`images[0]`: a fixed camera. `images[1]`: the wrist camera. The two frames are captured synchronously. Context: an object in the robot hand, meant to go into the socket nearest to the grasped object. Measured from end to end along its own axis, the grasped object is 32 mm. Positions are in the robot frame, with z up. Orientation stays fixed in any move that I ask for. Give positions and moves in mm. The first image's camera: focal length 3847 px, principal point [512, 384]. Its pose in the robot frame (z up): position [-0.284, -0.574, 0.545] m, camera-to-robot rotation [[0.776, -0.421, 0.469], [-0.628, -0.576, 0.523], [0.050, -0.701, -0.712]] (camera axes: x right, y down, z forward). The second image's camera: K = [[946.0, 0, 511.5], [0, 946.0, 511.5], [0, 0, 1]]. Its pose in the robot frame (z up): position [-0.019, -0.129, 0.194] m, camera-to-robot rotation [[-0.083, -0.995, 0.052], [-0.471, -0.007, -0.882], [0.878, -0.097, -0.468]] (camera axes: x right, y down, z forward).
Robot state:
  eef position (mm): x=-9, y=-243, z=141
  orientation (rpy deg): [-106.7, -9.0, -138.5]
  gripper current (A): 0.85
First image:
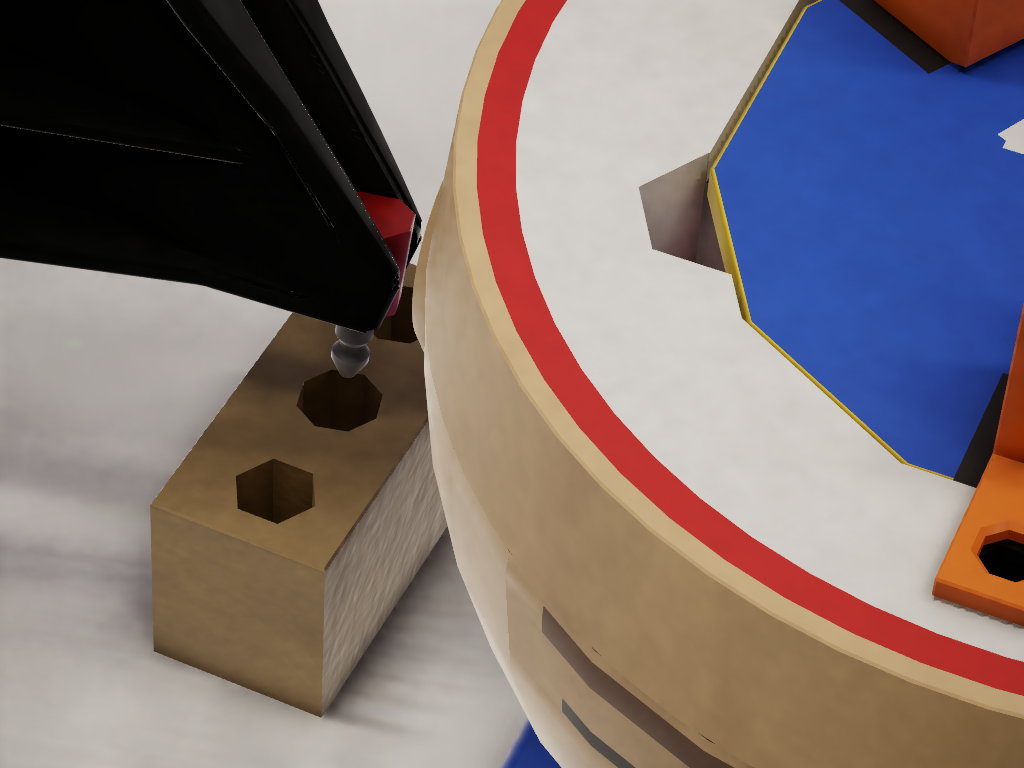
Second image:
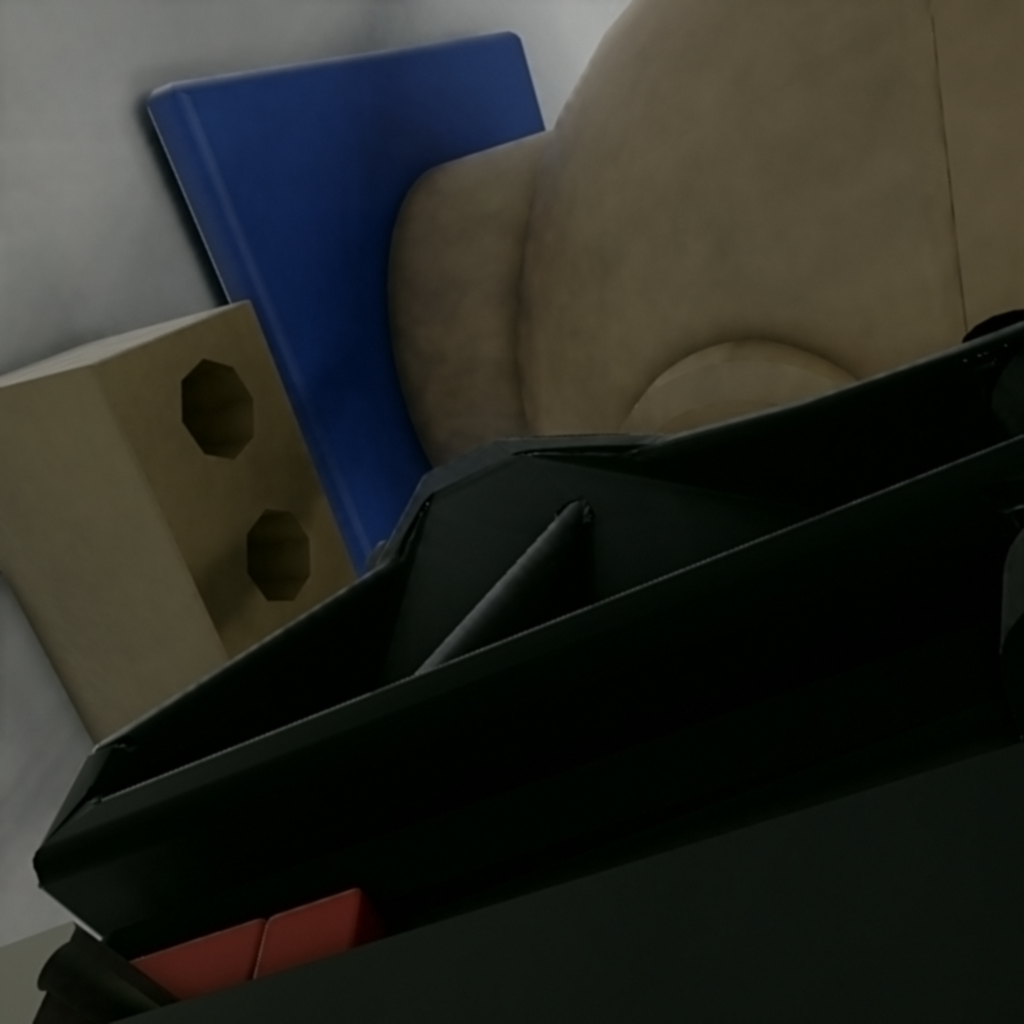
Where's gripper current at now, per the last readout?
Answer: 0.85 A
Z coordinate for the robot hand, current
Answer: 141
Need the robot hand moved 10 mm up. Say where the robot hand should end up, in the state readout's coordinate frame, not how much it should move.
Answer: x=-9, y=-243, z=151
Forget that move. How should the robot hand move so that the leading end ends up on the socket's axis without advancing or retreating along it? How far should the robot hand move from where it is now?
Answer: x=3, y=5, z=0
